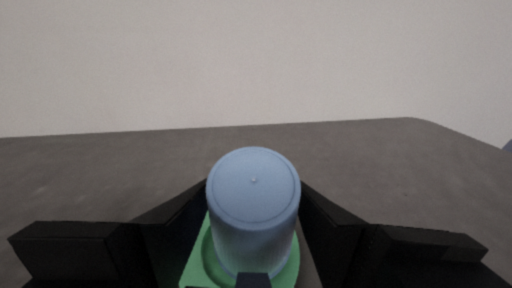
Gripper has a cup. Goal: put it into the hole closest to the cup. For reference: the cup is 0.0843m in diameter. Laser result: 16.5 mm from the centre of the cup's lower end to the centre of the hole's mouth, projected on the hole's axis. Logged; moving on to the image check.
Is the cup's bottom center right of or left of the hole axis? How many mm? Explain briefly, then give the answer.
Bottom at (252, 232), hole at (240, 240)
Gap along the axis ≈ 16.5 mm
Pushed straight in, it lands at (252, 240)
Its miss has a component of 12.5 px right
Scale that way ≈ 0.87 px/mm
Offset = 12.5 / 0.87 = 14.4 mm
Final answer: 14.4 mm right
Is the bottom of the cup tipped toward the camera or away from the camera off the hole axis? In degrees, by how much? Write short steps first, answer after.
If it were straight, the cup would be seen about 28° from end-on
It's seen about 15° from end-on
Its top leans 28 - 15 = 13° toward the camera, so its bottom points away from the camera
Final answer: 13° away
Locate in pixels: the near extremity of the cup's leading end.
(256, 284)
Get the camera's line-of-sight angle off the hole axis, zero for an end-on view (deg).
26
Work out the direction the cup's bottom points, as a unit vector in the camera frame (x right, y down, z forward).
[-0.02, 0.71, 0.71]
